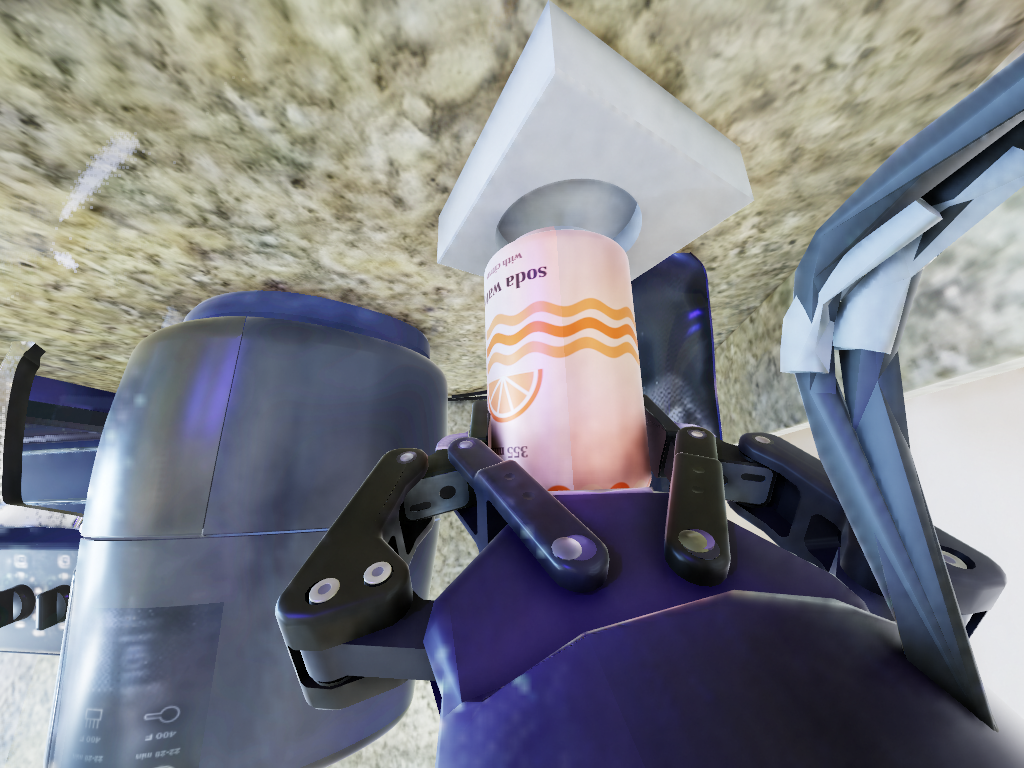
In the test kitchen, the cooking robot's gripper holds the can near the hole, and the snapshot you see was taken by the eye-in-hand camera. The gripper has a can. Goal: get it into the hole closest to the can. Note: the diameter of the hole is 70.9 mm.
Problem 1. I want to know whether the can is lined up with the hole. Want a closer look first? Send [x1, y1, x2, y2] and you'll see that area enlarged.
[240, 20, 850, 630]
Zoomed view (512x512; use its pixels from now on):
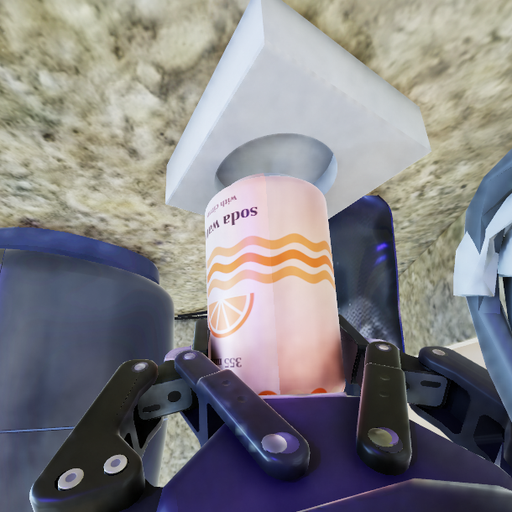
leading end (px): [263, 197]
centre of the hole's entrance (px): [274, 183]
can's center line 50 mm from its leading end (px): [268, 282]
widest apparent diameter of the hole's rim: 125 px
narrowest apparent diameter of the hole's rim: 82 px
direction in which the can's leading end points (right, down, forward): [-0.04, -0.98, 0.18]

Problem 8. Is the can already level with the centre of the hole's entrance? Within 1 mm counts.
no
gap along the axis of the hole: 12.6 mm
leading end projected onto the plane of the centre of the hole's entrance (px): [261, 178]

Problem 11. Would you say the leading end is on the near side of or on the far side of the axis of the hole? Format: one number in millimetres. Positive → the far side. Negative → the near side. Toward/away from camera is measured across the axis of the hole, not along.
-5.7

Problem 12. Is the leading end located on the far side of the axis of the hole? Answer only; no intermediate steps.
no

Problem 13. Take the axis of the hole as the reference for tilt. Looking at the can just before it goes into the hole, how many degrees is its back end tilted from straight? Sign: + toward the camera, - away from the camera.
-7°
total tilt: 7°
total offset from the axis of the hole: 8.9 mm
